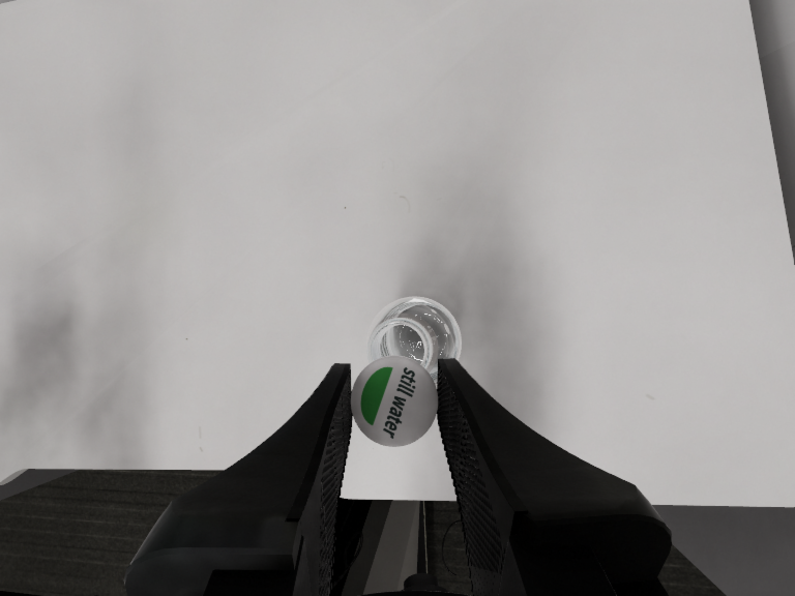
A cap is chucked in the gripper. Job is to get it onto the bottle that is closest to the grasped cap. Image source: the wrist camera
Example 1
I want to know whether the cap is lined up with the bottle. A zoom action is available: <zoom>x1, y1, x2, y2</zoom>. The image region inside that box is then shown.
<zoom>310, 270, 530, 490</zoom>
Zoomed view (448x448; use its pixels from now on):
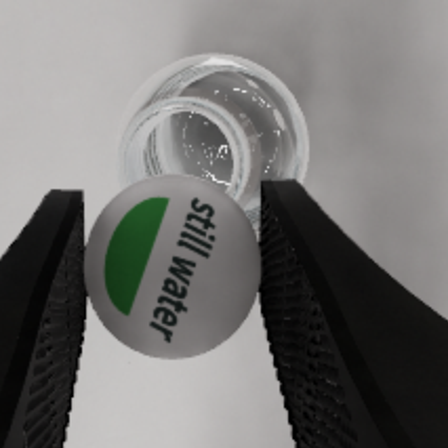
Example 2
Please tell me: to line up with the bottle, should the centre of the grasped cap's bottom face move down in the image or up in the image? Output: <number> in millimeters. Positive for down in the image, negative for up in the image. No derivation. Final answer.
-17
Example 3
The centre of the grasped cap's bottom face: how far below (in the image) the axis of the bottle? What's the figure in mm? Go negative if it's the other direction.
17
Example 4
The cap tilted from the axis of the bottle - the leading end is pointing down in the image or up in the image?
down
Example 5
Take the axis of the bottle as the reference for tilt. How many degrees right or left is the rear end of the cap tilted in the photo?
8.3° right.
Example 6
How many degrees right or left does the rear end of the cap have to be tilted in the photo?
8.3° left.
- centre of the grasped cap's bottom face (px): [172, 257]
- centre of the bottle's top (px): [178, 164]
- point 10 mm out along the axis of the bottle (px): [171, 167]
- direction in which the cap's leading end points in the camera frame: [-0.01, 0.18, 0.98]
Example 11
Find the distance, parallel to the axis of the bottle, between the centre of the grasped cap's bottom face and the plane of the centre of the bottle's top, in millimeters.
Hard to tell from nearly end-on: about 1 to 15 mm. A side view would help.
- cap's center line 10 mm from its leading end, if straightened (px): [164, 269]
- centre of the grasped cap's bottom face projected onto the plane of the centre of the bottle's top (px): [177, 250]
